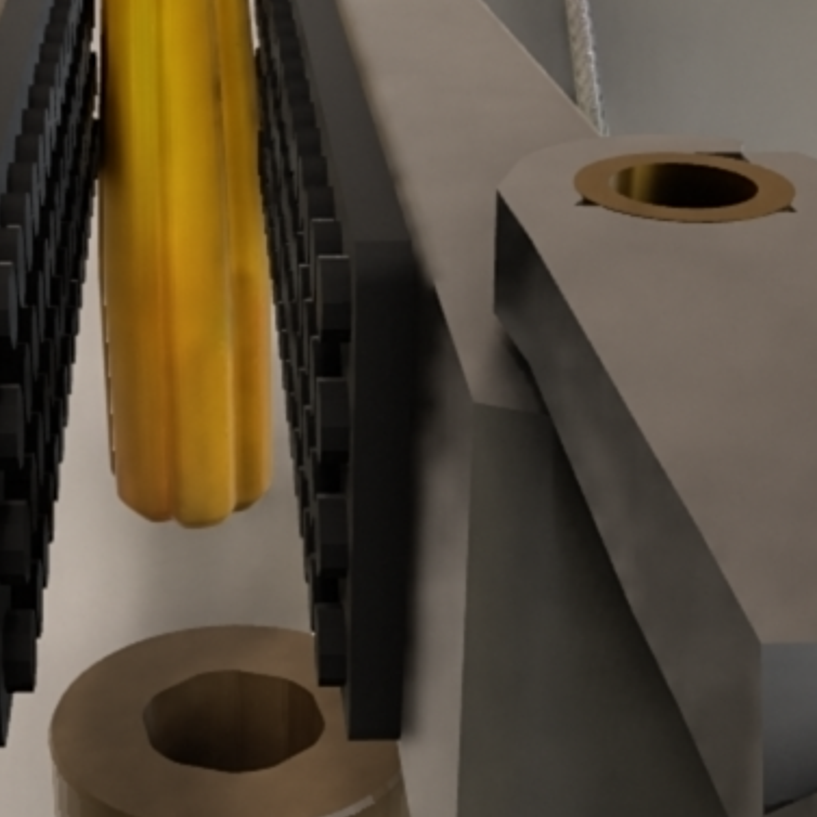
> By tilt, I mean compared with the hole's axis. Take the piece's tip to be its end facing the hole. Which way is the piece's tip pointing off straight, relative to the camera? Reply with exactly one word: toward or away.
away
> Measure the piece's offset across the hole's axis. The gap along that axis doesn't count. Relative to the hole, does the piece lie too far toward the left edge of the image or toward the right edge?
It lies too far toward the left edge.
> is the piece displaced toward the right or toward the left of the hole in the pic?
toward the left
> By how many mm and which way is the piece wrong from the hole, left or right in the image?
2.8 mm left
